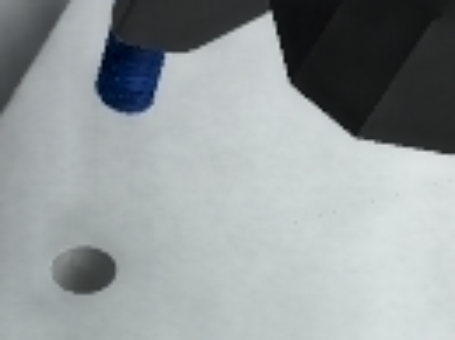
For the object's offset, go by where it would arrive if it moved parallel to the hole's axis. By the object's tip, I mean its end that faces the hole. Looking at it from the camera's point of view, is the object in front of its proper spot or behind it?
behind

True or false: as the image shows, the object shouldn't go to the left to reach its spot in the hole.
False

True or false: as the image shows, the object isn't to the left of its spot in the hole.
True

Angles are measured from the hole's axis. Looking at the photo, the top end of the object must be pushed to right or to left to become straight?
left

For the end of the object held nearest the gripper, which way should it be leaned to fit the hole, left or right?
left
